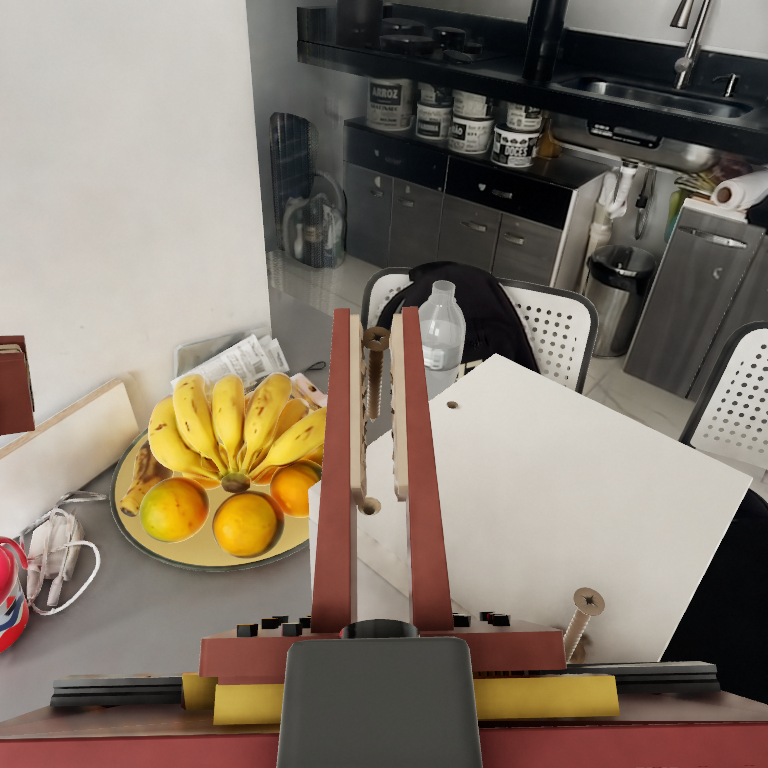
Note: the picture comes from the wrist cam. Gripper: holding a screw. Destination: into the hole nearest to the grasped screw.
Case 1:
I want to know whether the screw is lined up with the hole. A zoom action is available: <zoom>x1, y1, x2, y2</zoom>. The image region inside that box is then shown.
<zoom>250, 270, 530, 550</zoom>
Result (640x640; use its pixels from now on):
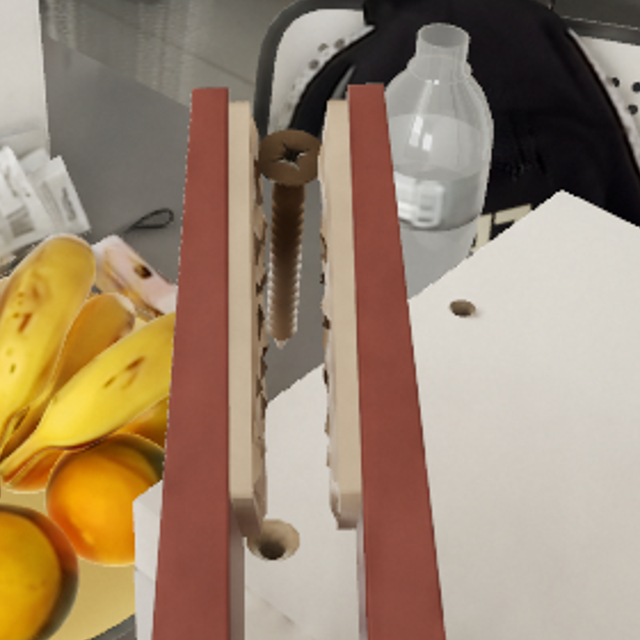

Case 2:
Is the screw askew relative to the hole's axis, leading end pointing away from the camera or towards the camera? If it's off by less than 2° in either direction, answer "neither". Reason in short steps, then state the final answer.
If it were straight, the screw would be seen about 49° from end-on
It's seen about 33° from end-on
Its top leans 49 - 33 = 16° towards the camera, so its leading end points away from the camera
Final answer: Away

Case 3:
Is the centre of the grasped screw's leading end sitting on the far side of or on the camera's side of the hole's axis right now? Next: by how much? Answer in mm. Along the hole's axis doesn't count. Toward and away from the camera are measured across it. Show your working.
Leading end at [280, 349], hole at [273, 539]
Gap along the axis ≈ 34.9 mm
Pushed straight in, it lands at [270, 537]
Its miss has a component of 2.2 px away from the camera
Scale that way ≈ 5.56 px/mm
Offset = 2.2 / 5.56 = 0.4 mm
Final answer: Far side, 0.4 mm

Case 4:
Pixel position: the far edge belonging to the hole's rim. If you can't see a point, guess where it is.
[273, 521]

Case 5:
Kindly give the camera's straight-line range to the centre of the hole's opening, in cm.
18.8 cm

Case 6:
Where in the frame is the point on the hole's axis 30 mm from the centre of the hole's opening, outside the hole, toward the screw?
[281, 381]

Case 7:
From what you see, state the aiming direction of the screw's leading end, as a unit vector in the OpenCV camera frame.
[-0.05, 0.59, 0.80]
